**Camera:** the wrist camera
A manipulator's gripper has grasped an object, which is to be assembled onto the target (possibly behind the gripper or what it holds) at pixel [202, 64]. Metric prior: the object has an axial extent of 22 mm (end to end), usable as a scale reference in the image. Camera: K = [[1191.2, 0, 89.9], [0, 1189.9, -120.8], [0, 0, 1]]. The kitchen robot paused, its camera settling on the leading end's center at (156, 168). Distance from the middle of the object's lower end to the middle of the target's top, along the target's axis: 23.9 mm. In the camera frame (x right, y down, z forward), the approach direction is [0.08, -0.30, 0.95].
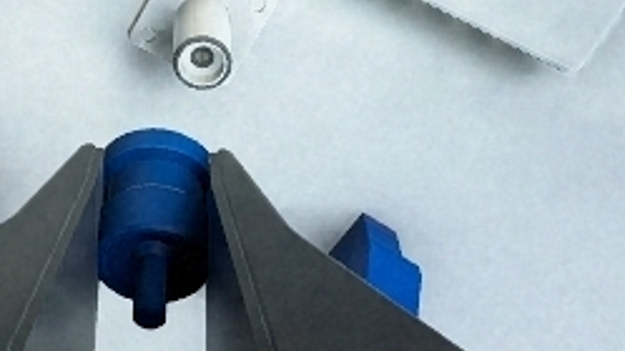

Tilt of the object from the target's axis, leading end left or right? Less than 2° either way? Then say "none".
none
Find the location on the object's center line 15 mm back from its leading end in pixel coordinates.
(151, 267)
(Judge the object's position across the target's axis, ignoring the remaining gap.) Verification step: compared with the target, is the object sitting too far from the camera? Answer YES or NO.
YES
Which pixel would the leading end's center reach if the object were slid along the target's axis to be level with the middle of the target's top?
(161, 79)
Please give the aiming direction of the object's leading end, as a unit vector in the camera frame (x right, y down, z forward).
[0.08, -0.54, 0.84]
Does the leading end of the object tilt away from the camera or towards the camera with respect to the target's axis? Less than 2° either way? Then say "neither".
Towards
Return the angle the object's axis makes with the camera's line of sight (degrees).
46
